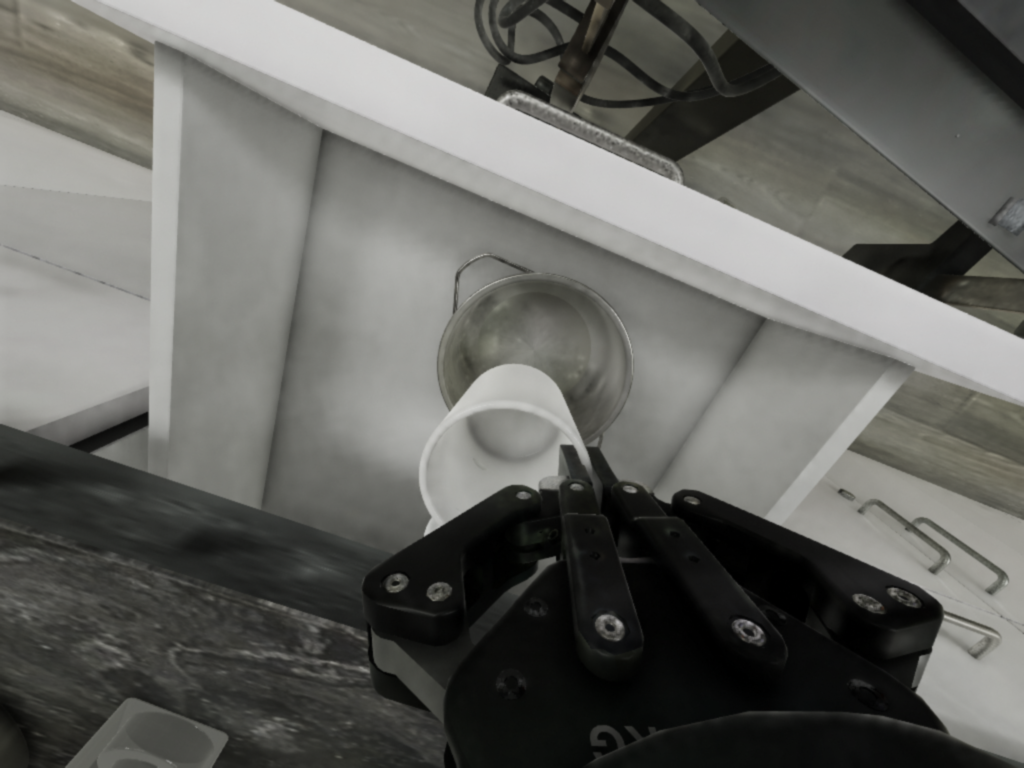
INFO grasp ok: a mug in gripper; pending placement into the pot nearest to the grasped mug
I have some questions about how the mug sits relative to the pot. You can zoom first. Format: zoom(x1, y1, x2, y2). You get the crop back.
zoom(350, 190, 720, 560)
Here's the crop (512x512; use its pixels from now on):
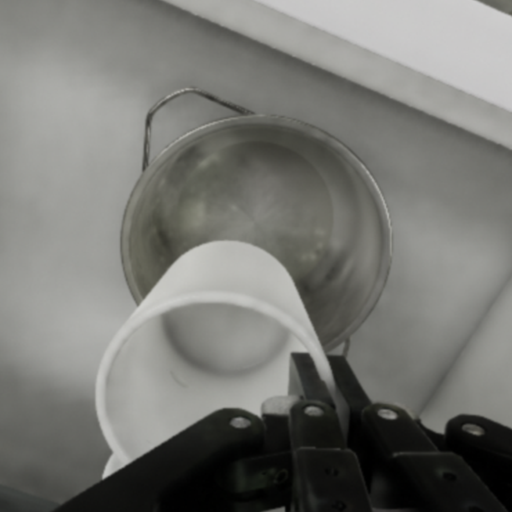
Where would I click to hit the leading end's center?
(227, 309)
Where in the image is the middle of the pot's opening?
(254, 255)
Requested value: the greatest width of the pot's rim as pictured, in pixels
254
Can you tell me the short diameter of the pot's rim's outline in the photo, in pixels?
239
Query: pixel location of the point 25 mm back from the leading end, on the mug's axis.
(224, 330)
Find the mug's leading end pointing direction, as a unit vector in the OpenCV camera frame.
[0.05, -0.27, 0.96]
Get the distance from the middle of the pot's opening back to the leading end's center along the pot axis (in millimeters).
5.1
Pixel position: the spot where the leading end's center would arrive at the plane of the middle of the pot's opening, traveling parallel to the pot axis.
(228, 304)
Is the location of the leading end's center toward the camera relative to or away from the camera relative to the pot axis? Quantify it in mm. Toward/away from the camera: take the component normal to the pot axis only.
24.8 mm away
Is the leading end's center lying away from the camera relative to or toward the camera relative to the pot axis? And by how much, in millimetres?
24.8 mm away
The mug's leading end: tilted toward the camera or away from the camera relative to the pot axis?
away
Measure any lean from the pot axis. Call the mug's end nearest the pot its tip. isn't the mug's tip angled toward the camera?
no
